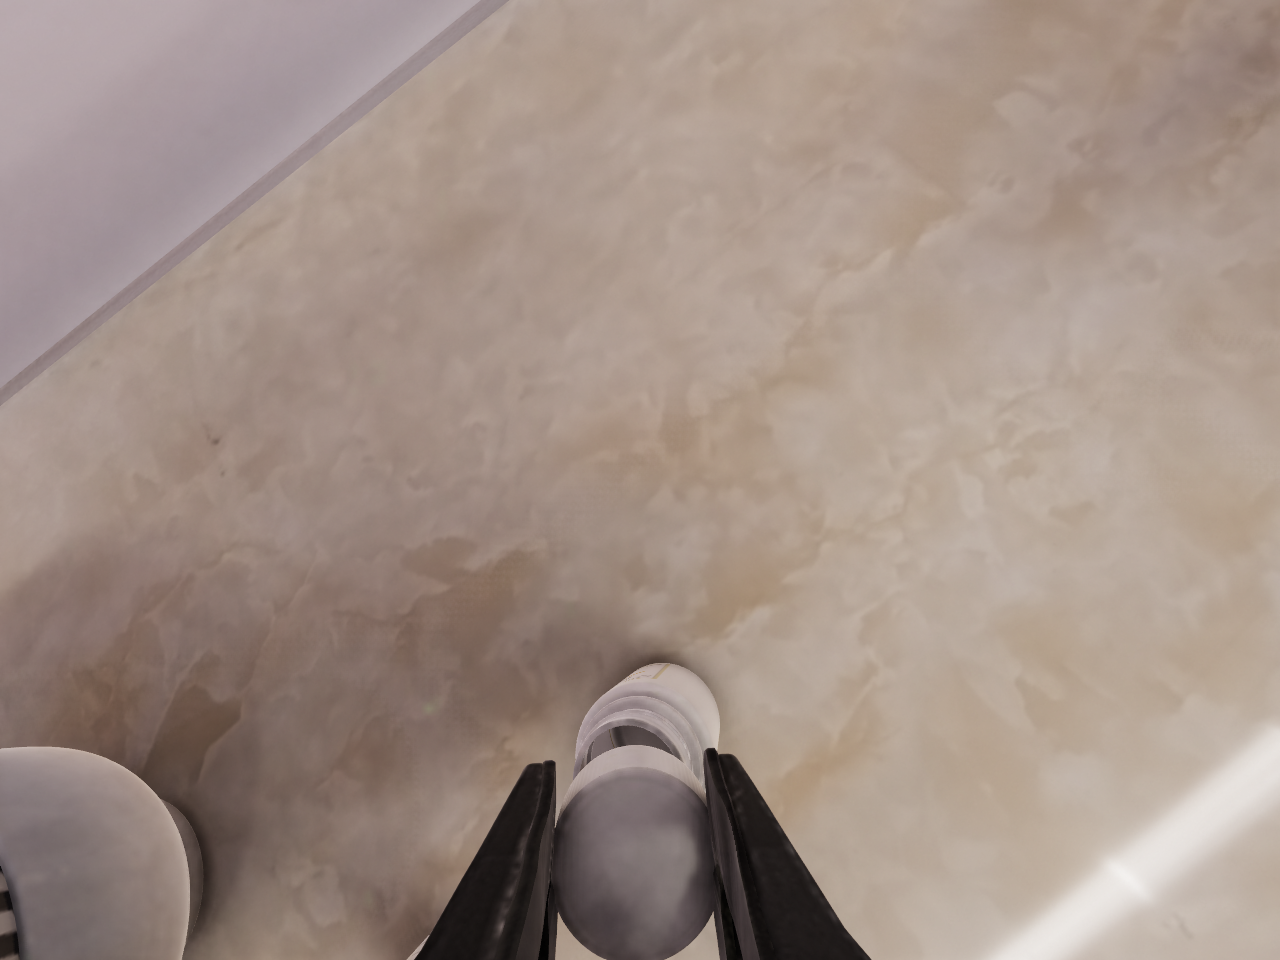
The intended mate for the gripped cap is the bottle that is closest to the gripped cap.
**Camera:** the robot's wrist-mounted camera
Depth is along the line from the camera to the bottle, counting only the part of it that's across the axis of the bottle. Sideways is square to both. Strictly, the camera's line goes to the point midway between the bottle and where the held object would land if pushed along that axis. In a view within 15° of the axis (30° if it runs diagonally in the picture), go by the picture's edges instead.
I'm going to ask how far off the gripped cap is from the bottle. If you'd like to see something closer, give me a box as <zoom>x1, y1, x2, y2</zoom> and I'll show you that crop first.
<zoom>460, 600, 820, 960</zoom>
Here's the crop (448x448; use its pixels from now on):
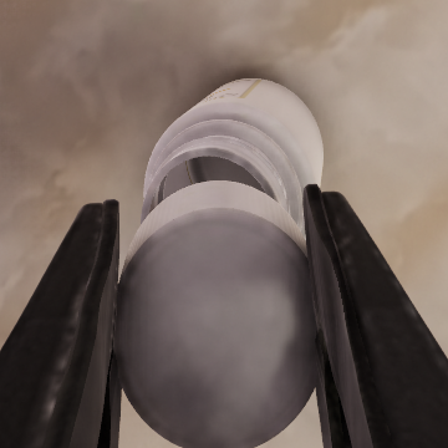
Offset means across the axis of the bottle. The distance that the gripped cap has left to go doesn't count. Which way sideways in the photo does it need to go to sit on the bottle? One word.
left
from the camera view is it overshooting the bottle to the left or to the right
to the right
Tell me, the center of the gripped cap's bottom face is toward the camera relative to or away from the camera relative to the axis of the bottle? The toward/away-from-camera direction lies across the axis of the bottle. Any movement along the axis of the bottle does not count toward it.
away
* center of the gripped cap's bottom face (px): (218, 284)
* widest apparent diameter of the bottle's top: 163 px
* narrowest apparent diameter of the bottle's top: 142 px
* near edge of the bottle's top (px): (244, 158)
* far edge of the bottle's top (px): (175, 297)
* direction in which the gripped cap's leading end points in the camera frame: [-0.01, 0.21, 0.98]
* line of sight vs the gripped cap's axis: 21.8°
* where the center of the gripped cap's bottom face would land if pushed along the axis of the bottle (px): (230, 257)
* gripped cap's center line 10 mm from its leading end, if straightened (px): (204, 317)
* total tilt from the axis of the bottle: 11.1°
